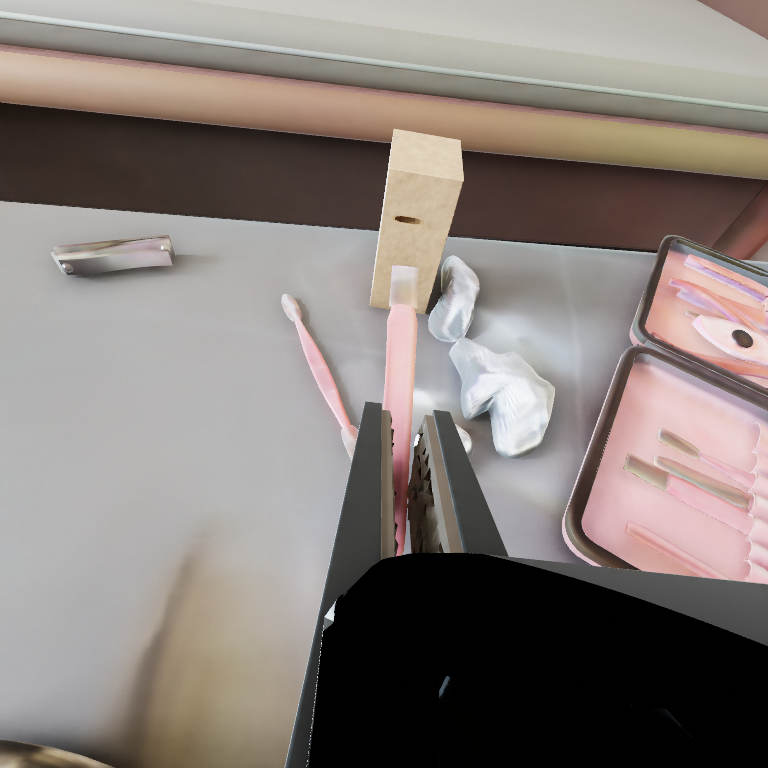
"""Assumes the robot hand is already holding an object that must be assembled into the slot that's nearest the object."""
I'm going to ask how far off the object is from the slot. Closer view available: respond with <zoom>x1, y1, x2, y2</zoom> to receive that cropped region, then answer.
<zoom>340, 180, 530, 370</zoom>
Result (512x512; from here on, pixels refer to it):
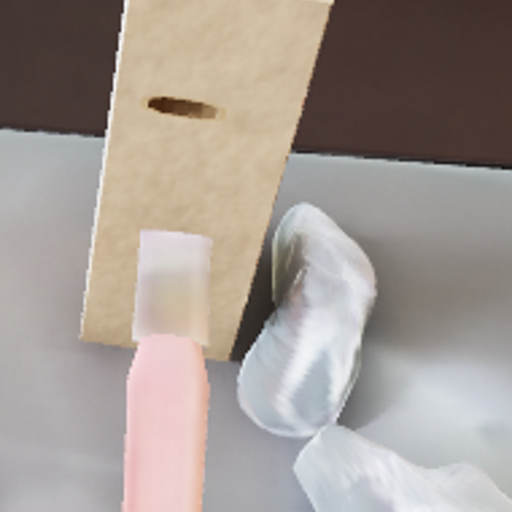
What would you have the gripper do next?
Tilt the object's tail end 15 degrees toward the viewer, pivoting on its leading end. Move the object 3.1 mm away from the viewer. Then guide it straight in.
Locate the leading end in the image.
[176, 236]
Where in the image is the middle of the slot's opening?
[183, 108]
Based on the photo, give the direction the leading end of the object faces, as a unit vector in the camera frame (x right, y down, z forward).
[0.06, -0.93, 0.37]
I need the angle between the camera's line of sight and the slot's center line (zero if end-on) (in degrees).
32 degrees
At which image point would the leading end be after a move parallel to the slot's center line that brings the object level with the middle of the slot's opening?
[184, 87]
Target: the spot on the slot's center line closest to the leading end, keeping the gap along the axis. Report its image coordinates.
[174, 257]
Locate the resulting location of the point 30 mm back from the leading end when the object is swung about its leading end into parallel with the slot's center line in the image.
[165, 423]
